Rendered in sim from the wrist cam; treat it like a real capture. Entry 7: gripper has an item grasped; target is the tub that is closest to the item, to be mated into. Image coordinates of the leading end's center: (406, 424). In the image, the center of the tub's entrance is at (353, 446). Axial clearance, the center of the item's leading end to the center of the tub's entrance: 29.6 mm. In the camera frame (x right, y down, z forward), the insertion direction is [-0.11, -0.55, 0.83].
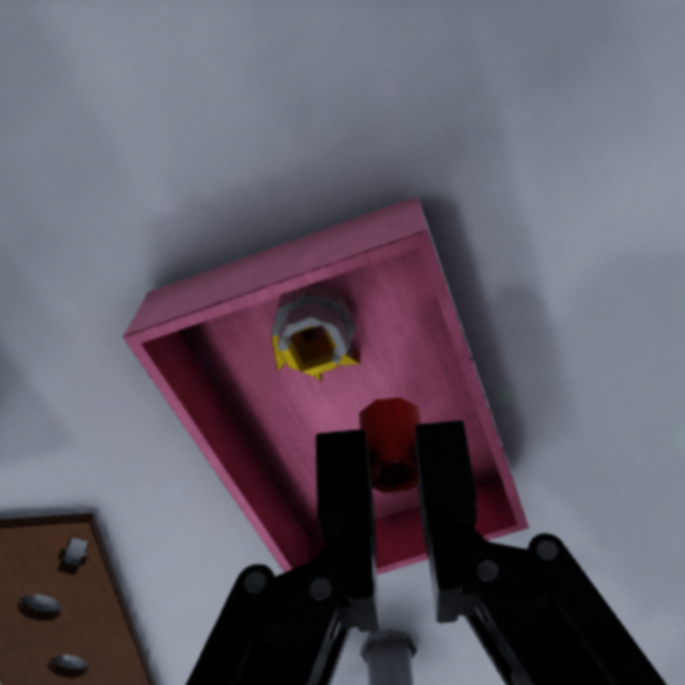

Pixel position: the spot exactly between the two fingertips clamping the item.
(391, 441)

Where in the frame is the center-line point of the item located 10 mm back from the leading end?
(411, 464)

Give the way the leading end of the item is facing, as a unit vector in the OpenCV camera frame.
[-0.12, -0.75, 0.65]

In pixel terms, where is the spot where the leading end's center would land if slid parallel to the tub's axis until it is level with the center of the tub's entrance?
(397, 352)

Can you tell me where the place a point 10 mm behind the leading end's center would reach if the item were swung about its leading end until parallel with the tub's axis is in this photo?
(410, 455)

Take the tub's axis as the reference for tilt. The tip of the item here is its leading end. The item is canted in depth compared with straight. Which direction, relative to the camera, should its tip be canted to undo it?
Away from the camera

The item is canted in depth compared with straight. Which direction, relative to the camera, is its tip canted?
Toward the camera

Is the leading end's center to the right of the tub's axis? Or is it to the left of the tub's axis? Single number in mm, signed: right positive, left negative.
12.6

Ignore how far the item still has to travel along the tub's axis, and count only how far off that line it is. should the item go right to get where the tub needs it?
no

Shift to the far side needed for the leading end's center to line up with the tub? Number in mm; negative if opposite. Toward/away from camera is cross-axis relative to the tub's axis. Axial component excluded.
27.9
